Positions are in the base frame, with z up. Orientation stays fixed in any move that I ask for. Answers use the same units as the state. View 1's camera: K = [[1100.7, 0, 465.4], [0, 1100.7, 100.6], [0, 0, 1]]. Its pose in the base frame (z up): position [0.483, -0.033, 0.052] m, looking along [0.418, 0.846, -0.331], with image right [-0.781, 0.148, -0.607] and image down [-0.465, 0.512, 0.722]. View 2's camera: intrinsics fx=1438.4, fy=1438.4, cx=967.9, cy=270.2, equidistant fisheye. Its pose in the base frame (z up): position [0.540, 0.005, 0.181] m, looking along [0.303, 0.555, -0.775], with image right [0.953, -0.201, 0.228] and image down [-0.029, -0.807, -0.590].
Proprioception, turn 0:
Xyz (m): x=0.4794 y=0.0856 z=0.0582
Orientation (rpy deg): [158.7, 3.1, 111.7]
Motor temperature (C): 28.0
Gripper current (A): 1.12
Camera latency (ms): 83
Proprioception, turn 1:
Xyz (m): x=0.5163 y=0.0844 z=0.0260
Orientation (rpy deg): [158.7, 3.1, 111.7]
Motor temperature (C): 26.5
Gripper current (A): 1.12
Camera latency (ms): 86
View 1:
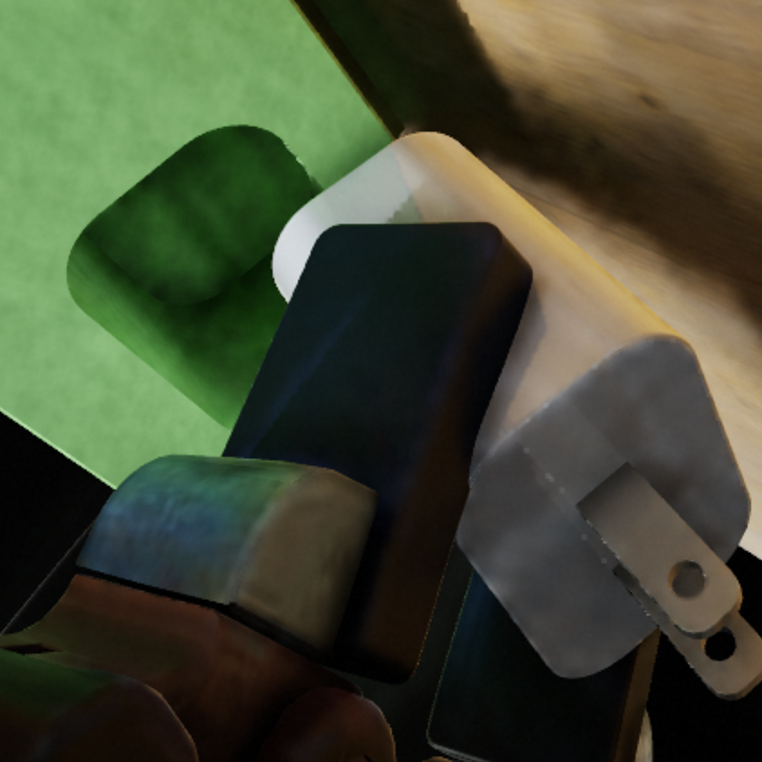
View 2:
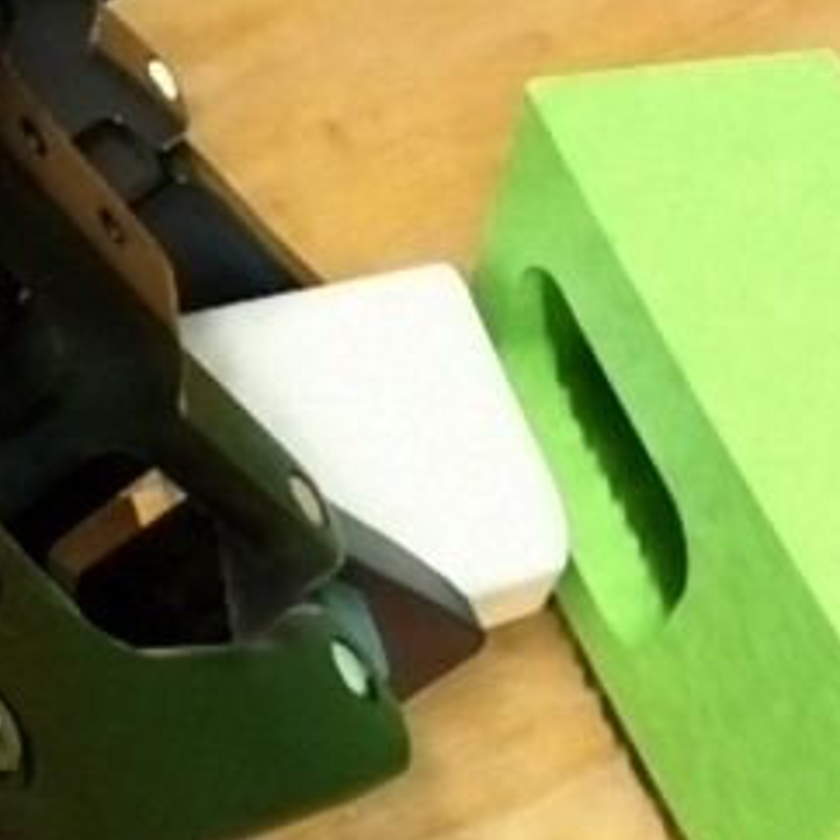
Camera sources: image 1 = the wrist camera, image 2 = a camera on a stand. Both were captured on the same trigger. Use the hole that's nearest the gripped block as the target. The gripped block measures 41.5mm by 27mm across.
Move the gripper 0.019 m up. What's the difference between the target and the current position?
x=0.0000 y=0.0000 z=0.0190

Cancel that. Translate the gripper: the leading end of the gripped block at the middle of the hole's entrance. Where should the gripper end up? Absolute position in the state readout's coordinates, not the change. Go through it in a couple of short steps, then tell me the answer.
Now at x=0.5163 y=0.0844 z=0.0260
Move by x=0.0114 y=-0.0107 z=0.0135
x: 0.5163 + 0.0114 = 0.5277
y: 0.0844 - 0.0107 = 0.0737
z: 0.0260 + 0.0135 = 0.0395
So: x=0.5277 y=0.0737 z=0.0395

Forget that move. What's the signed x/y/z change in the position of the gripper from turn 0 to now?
x=0.0369 y=-0.0012 z=-0.0322
